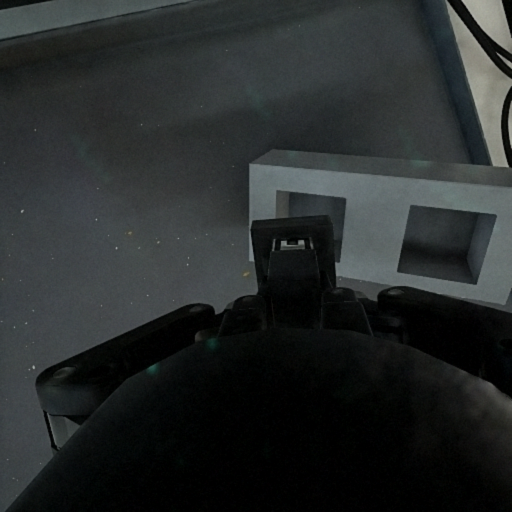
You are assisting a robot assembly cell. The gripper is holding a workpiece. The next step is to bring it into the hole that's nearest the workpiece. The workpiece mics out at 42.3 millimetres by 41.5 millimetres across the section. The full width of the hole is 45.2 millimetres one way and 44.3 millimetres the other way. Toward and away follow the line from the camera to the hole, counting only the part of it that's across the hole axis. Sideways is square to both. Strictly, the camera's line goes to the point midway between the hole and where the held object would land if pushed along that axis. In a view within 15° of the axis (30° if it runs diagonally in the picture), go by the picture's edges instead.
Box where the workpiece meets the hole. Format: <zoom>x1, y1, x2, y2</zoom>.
<zoom>230, 140, 420, 330</zoom>
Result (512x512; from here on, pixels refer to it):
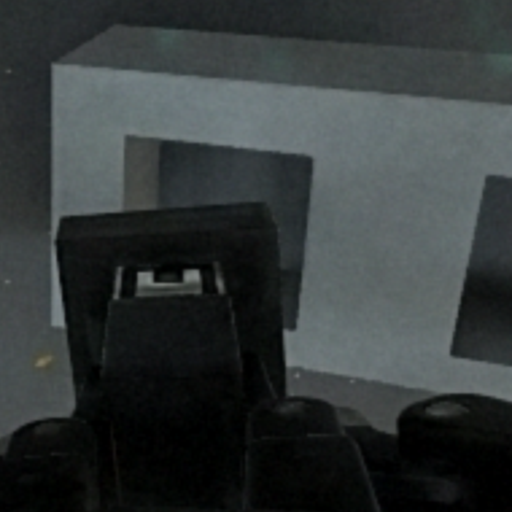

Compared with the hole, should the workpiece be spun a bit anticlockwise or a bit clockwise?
clockwise

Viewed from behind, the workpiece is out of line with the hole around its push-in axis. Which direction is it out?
Counterclockwise

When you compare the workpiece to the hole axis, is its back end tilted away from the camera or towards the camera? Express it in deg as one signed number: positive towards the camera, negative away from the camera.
7

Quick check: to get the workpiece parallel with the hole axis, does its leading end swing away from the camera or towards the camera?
Towards
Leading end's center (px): [173, 302]
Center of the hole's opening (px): [211, 234]
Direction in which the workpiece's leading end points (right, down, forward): [0.09, -0.43, 0.90]
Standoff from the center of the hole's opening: 40.0 mm
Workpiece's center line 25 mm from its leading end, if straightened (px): [141, 359]
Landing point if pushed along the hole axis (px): [213, 233]
